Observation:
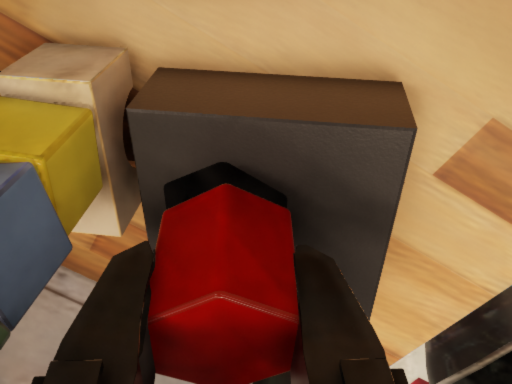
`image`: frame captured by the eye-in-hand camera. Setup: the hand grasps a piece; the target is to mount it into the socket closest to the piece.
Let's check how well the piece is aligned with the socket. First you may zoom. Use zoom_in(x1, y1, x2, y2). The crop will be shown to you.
zoom_in(110, 100, 380, 370)
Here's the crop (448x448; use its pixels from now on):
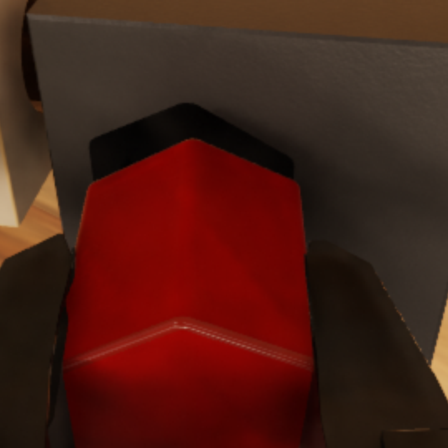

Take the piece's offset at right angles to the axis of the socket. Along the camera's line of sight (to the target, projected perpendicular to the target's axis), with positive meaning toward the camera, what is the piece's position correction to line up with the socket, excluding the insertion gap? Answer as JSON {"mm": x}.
{"mm": -1}

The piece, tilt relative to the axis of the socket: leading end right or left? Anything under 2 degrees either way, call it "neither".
Left
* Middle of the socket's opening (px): [191, 195]
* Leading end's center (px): [195, 224]
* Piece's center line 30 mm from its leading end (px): [195, 360]
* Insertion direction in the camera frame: [0.12, -0.59, 0.80]
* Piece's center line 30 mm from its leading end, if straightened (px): [162, 351]
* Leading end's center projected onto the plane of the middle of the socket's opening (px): [203, 194]
